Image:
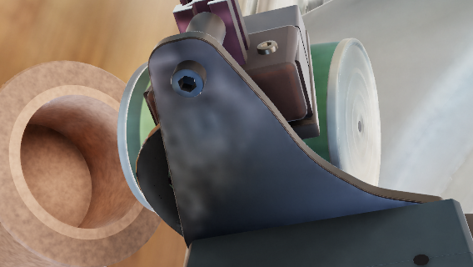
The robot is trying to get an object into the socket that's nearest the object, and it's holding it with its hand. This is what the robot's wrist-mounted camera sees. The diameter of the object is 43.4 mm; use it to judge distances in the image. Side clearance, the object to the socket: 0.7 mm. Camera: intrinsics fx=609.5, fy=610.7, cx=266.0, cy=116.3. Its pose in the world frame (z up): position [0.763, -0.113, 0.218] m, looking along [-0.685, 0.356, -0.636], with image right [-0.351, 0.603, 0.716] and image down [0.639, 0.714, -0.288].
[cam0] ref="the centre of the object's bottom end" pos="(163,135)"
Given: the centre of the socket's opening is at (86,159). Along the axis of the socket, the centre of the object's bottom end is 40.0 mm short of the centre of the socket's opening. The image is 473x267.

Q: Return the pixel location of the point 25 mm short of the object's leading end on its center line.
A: (242,131)
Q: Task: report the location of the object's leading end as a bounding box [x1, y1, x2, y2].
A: [116, 59, 200, 213]
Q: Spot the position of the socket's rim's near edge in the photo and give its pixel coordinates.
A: (27,186)
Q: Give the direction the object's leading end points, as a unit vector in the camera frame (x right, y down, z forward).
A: [-0.92, 0.05, 0.39]
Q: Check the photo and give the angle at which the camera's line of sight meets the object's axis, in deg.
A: 58
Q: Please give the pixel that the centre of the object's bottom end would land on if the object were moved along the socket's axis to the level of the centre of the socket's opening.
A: (88,168)
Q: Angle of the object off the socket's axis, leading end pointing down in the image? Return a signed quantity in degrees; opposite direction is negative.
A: -18
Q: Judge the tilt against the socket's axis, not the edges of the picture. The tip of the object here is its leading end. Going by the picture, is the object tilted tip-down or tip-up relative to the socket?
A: tip-up
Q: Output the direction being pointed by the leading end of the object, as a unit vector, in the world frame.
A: [0.09, -0.38, -0.92]
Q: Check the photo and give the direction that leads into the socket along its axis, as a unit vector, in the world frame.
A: [0.00, 0.00, -1.00]
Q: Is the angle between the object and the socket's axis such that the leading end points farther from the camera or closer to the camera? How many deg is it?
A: 14° closer
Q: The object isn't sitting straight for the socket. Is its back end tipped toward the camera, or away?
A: Away
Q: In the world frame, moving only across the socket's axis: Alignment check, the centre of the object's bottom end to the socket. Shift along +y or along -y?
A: -y
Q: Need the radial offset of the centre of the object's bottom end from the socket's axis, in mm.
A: 3
